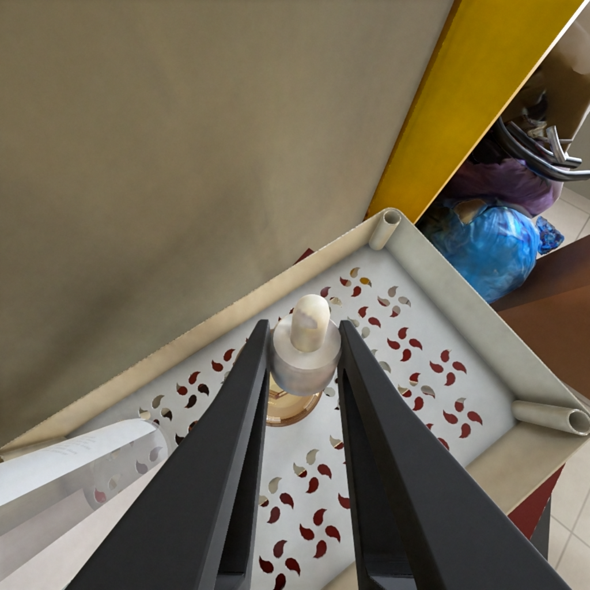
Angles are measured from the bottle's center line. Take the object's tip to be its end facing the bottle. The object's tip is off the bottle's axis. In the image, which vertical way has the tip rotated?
Down
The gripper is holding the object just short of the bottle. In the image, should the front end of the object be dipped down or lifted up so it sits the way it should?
up
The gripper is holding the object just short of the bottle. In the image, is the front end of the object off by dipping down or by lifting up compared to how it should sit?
down
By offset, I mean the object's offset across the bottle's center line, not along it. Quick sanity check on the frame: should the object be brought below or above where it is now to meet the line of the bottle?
Below
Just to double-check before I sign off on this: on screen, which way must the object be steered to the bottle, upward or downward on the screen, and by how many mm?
Downward, 4.3 mm
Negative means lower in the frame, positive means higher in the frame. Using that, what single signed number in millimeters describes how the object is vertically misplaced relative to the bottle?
+4.3 mm
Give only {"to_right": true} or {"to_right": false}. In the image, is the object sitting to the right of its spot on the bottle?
{"to_right": true}
